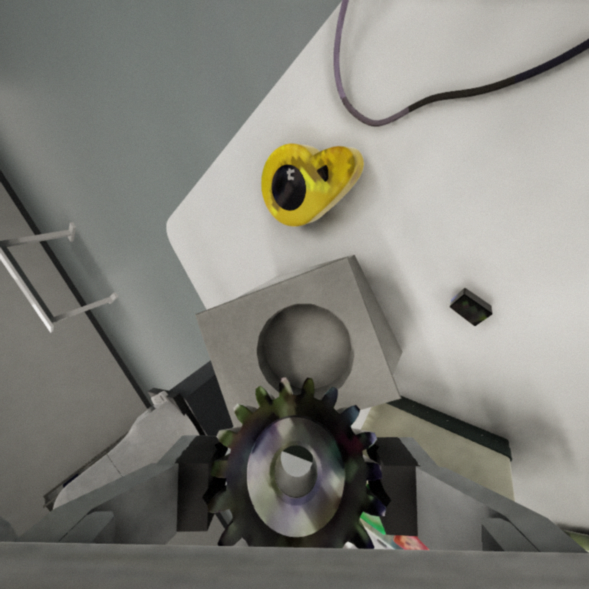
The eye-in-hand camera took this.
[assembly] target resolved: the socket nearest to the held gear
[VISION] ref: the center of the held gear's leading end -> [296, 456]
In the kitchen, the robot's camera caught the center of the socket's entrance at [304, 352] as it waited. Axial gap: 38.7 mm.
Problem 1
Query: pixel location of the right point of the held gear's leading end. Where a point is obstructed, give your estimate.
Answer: [364, 479]
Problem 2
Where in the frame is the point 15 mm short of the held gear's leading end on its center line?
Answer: [296, 463]
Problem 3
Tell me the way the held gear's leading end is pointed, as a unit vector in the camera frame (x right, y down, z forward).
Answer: [0.02, 0.46, 0.89]
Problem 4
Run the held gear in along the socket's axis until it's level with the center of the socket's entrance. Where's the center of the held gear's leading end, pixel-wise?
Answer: [305, 406]
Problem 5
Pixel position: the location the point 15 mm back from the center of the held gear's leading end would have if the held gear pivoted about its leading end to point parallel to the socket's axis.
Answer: [290, 490]
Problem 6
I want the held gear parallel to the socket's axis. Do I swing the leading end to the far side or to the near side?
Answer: Near side
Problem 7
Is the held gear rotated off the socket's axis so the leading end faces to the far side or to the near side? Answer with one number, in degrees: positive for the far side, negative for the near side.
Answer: +29
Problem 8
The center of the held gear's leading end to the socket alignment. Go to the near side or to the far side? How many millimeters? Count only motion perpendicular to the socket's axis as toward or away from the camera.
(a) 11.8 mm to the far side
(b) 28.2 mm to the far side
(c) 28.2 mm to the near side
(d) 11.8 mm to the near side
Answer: c
